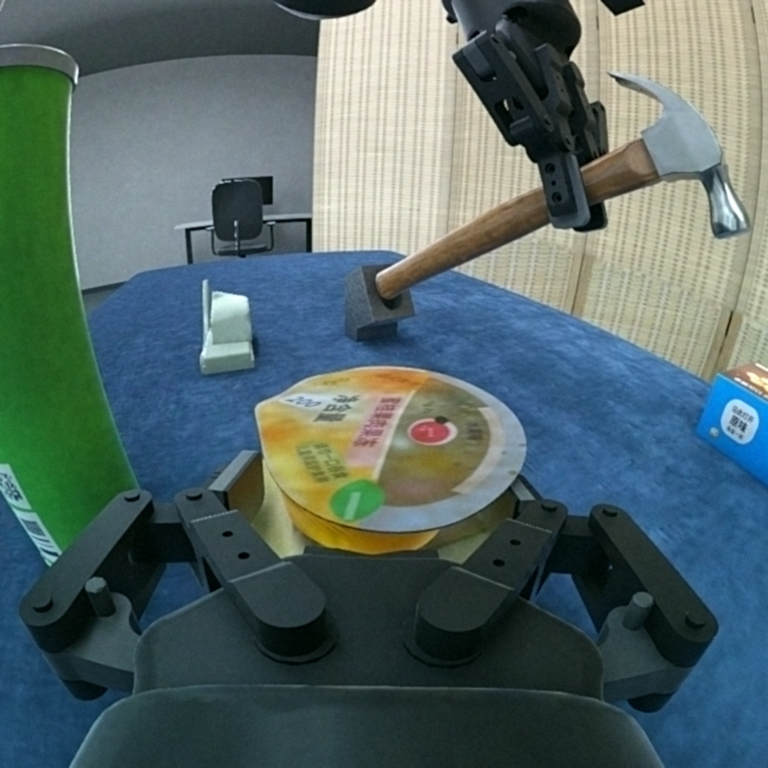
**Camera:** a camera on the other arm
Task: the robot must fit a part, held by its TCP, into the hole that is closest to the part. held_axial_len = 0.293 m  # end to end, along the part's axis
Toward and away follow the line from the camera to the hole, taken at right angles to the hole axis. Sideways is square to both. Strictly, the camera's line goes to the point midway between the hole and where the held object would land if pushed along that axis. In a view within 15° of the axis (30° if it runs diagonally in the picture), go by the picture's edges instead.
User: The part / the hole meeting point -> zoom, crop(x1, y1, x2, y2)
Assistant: crop(340, 230, 470, 360)
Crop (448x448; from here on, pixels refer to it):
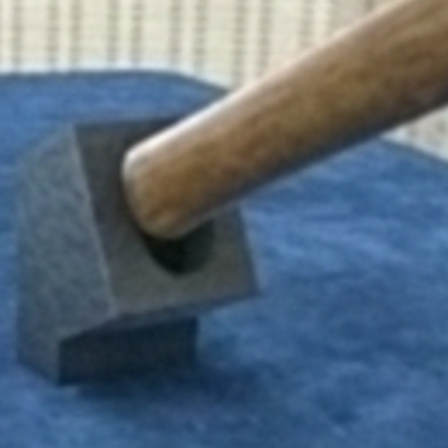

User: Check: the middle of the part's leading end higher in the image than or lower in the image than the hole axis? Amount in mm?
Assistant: higher, 8.8 mm

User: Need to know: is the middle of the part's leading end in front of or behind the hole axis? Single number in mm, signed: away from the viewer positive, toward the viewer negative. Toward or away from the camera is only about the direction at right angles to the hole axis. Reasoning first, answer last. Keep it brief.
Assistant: Leading end at (155, 193), hole at (174, 219)
Gap along the axis ≈ 2.9 mm
Pushed straight in, it lands at (149, 195)
Its miss has a component of 11.2 px toward the viewer
Scale that way ≈ 2.95 px/mm
Offset = 11.2 / 2.95 = 3.8 mm
Answer: -3.8

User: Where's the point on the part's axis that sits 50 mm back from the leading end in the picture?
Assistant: (260, 135)

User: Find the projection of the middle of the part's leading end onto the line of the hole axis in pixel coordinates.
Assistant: (179, 216)

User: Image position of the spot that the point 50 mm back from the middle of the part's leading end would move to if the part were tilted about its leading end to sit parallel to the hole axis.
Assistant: (261, 137)

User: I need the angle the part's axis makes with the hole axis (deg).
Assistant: 1°
